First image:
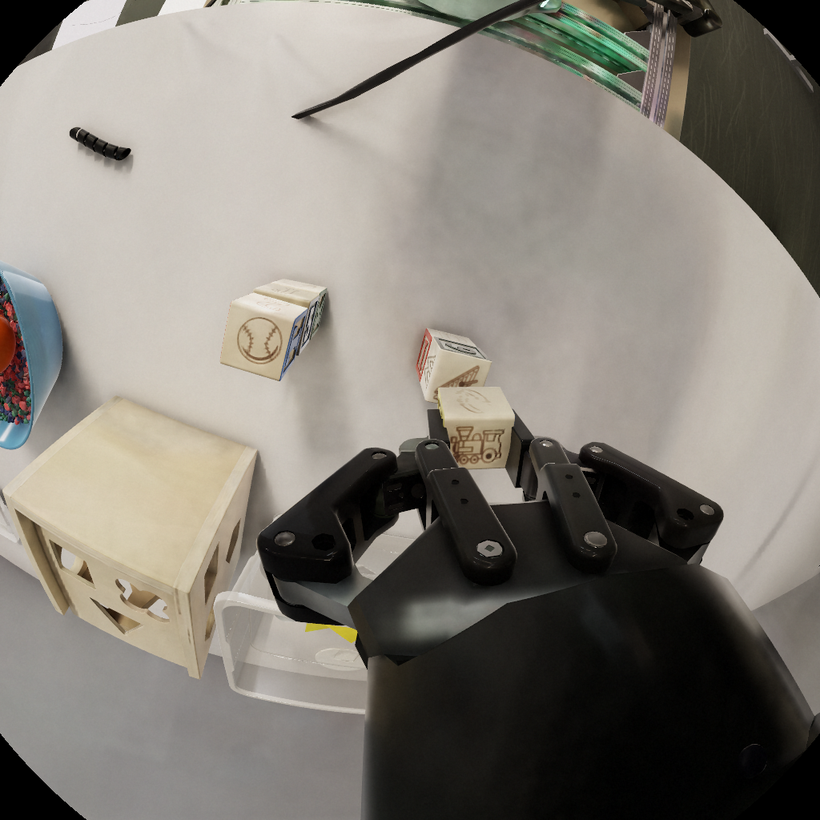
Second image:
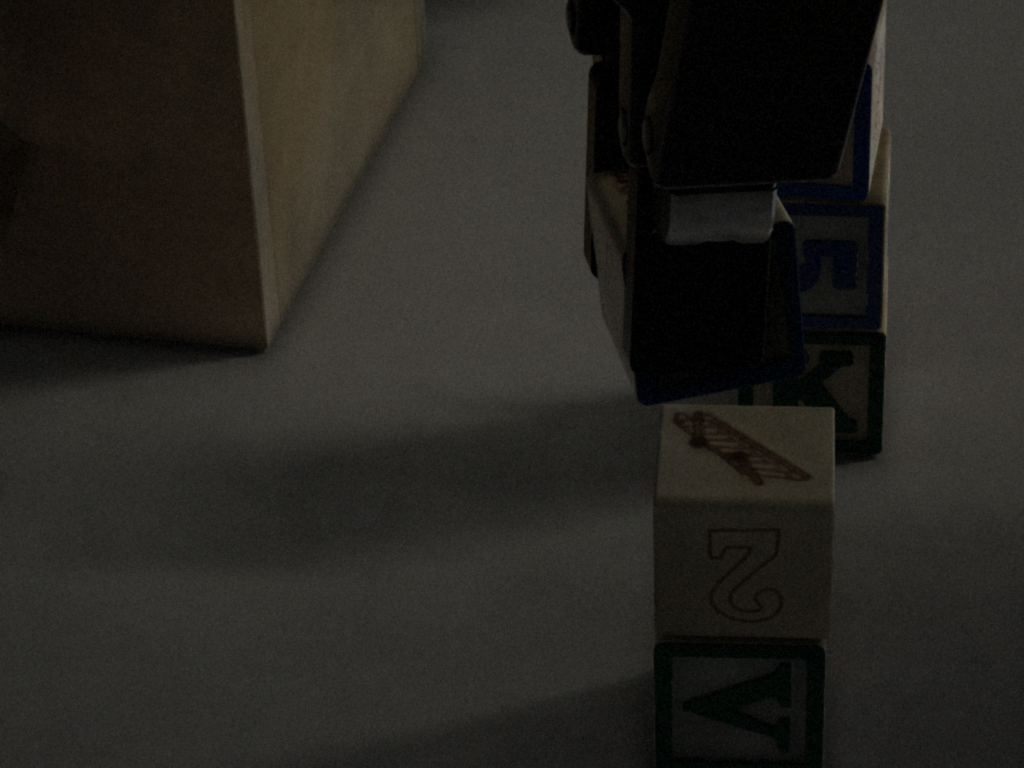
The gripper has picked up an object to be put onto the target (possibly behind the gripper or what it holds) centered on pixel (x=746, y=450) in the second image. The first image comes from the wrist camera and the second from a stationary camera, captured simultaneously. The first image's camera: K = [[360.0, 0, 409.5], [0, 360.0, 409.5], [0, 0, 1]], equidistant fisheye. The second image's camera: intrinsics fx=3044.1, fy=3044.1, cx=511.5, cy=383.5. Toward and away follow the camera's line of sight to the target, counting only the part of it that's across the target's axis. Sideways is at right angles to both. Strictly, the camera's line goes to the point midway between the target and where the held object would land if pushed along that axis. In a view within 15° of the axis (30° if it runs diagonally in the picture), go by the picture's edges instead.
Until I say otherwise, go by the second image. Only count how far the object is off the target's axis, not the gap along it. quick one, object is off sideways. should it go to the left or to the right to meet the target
to the right
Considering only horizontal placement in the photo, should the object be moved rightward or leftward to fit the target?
It should be moved rightward.
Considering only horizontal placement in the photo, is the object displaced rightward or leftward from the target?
It's displaced leftward.
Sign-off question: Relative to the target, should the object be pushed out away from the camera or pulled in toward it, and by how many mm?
Out away from the camera, 1.7 mm
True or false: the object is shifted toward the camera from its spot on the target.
True
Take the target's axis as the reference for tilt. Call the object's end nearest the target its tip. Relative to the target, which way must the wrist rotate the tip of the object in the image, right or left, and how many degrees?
Left, 4.7 degrees
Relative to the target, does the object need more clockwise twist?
Yes.
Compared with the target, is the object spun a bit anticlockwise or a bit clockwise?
anticlockwise
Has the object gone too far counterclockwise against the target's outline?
Yes
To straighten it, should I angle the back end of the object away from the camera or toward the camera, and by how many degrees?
Toward the camera, 2.7 degrees
